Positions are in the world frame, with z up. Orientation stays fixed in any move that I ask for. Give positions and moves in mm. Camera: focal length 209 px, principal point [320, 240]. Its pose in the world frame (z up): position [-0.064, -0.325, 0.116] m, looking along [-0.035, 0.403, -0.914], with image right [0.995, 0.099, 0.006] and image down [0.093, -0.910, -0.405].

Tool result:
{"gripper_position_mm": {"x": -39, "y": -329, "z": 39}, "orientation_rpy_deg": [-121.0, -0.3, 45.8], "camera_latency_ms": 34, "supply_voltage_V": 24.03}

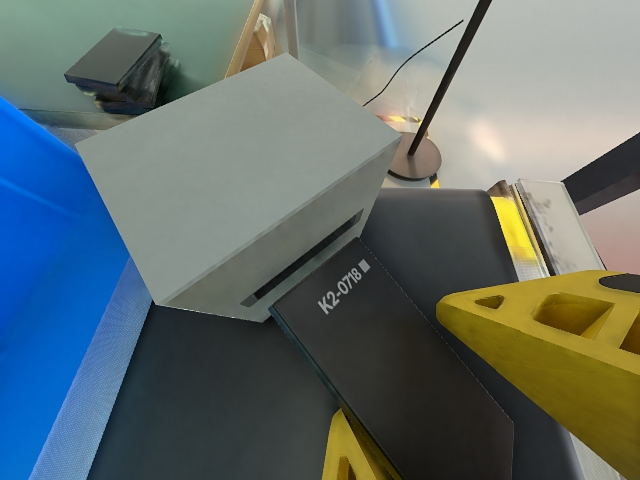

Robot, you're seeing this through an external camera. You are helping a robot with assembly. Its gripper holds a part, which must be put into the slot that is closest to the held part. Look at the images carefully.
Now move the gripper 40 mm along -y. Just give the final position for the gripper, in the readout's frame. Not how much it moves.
{"x": -39, "y": -369, "z": 39}
